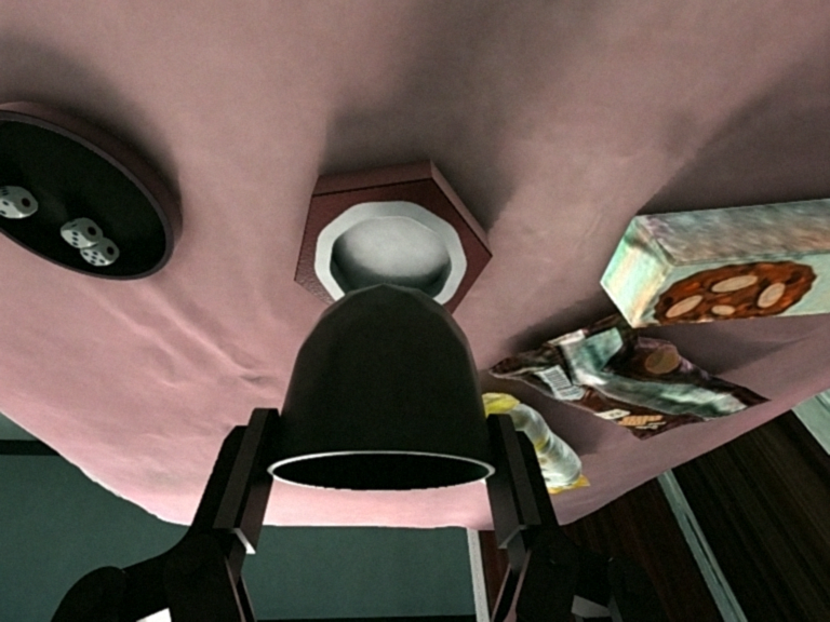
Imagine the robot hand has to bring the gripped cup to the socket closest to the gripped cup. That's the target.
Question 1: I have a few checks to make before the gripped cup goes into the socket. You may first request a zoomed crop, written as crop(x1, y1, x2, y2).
crop(150, 120, 560, 530)
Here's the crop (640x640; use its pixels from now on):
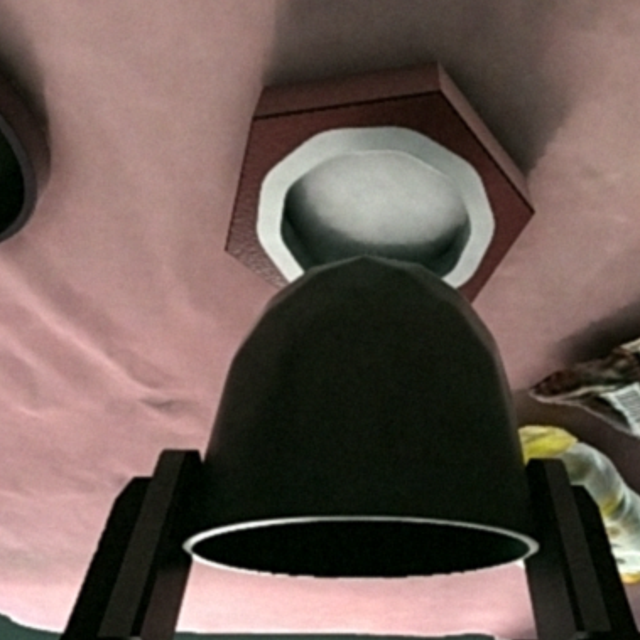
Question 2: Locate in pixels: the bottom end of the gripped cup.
(373, 302)
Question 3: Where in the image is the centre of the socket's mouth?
(376, 233)
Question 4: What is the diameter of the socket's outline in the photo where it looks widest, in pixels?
190 px
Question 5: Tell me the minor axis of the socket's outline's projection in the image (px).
148 px
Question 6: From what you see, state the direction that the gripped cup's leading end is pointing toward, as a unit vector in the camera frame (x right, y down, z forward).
[-0.01, -0.83, 0.56]
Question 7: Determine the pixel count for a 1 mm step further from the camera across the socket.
2.3
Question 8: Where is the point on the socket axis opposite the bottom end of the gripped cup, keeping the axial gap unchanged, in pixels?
(373, 299)
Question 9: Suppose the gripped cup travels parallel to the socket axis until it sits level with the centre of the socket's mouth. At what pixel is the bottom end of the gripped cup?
(375, 236)
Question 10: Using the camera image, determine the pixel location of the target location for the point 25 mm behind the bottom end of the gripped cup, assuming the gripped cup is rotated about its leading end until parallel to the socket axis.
(370, 371)
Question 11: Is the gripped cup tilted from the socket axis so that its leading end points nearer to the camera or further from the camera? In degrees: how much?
Nearer, 10°
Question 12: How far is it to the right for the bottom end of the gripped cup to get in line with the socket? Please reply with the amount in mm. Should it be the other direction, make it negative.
0.0
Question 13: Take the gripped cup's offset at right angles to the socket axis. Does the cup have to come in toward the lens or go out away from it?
in
